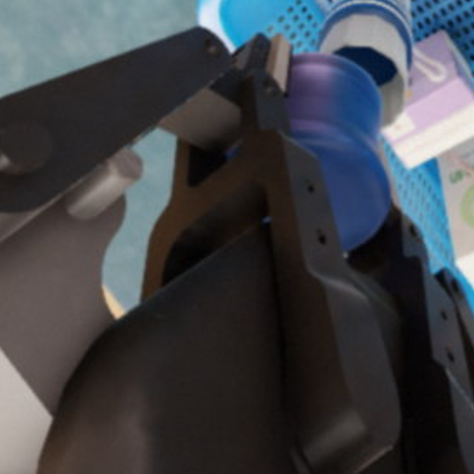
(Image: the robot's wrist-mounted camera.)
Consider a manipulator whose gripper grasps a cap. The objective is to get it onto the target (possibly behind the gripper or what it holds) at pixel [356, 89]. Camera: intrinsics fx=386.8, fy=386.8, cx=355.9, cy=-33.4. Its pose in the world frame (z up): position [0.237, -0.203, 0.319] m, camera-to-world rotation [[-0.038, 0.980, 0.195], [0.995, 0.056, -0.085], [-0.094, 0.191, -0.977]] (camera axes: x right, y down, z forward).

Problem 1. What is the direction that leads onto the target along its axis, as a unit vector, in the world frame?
[0.00, 0.00, -1.00]

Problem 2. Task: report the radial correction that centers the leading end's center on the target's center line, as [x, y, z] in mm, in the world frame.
[-0.3, 13.1, 0.0]

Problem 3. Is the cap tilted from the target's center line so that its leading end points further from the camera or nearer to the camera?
nearer

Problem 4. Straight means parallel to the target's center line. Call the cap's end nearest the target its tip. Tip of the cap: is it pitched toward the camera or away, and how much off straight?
Toward, 9°
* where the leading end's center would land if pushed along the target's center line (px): x=324, y=87

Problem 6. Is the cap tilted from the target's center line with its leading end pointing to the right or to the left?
left
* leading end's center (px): x=317, y=106
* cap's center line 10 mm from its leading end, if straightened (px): x=311, y=123
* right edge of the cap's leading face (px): x=380, y=119
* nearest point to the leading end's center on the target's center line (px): x=353, y=109

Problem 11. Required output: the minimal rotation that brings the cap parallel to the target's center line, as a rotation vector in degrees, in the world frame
[4, -10, 0]

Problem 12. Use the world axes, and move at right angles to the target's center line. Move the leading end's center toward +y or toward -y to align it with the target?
+y
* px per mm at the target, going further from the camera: 2.3
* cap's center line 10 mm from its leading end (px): x=313, y=127
